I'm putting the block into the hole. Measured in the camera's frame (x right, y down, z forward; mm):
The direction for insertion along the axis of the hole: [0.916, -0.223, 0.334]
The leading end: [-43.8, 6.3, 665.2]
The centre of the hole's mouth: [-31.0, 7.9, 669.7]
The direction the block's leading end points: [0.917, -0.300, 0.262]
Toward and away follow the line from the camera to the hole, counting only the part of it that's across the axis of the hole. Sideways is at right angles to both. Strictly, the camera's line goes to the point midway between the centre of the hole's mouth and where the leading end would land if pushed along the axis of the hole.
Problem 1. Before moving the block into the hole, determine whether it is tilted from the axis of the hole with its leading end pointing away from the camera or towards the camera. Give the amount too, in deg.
towards, 4°
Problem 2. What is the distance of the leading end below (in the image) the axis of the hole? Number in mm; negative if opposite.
-5
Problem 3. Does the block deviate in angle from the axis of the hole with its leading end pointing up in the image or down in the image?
up
